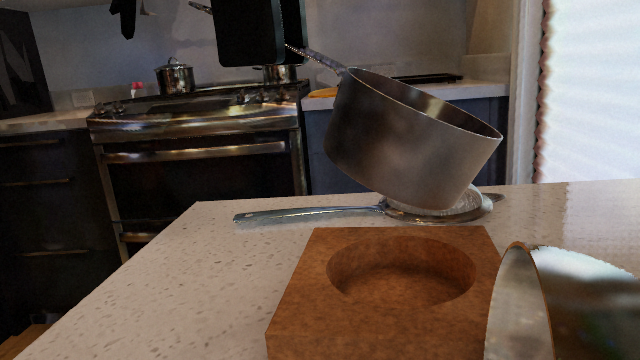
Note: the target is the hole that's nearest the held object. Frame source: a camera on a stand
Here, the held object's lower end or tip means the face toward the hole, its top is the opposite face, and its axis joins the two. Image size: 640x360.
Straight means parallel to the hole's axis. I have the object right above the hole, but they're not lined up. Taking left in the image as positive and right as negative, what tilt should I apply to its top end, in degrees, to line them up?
27°
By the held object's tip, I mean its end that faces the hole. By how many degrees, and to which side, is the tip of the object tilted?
27° to the left
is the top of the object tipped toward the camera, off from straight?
yes
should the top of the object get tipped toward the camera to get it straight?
no
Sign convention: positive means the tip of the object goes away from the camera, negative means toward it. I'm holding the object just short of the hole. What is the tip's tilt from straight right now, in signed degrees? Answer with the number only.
4
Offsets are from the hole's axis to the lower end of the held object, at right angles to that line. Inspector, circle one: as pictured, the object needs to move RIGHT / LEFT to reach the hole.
Right
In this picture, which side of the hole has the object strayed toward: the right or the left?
It has strayed toward the left.
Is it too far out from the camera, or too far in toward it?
Too far in toward the camera, 3 mm.
